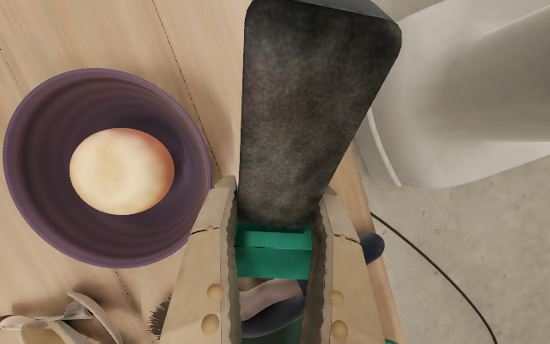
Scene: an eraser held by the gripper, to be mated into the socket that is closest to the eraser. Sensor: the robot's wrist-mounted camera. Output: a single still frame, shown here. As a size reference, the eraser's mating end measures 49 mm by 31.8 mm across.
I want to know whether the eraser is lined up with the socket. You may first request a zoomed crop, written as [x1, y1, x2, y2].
[160, 0, 470, 310]
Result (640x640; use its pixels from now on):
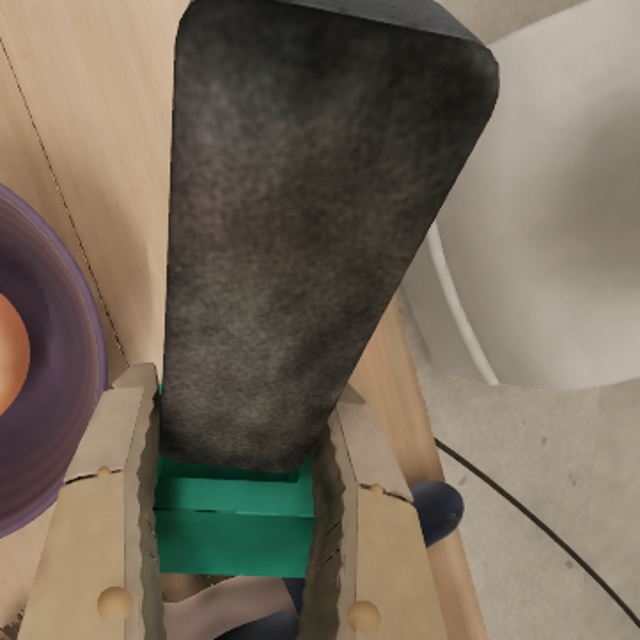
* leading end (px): (230,430)
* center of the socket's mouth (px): (227,441)
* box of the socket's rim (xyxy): [152, 406, 300, 483]
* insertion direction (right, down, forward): [-0.07, 0.78, 0.62]
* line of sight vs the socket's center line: 40.5°
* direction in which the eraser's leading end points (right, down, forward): [-0.15, 0.65, 0.75]
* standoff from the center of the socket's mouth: 4.5 mm
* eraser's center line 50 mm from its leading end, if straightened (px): (240,317)
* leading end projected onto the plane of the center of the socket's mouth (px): (229,438)
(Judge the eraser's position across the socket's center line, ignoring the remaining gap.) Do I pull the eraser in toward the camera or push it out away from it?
Pull it in toward the camera, 1.6 mm.
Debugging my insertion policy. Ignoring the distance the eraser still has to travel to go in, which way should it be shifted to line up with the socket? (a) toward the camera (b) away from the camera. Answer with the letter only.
a
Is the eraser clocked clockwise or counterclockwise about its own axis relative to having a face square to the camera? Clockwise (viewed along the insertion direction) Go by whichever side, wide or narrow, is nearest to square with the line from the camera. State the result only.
counterclockwise
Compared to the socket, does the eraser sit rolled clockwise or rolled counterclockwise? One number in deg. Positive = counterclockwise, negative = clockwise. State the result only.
-1.4
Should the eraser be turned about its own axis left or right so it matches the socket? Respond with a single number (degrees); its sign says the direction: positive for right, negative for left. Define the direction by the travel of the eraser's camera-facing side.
1.4
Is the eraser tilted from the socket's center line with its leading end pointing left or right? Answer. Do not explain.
left
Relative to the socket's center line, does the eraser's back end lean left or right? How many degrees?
right, 5.2°
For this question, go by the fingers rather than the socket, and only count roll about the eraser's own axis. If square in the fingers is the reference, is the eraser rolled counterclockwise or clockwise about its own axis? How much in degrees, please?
clockwise, 1.5°
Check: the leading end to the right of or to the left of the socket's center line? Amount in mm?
right, 0.5 mm
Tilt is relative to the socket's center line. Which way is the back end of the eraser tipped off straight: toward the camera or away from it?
The back end is tipped toward the camera.
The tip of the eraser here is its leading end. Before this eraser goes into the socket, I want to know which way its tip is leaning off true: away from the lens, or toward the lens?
Away from the lens
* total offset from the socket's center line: 1.7 mm
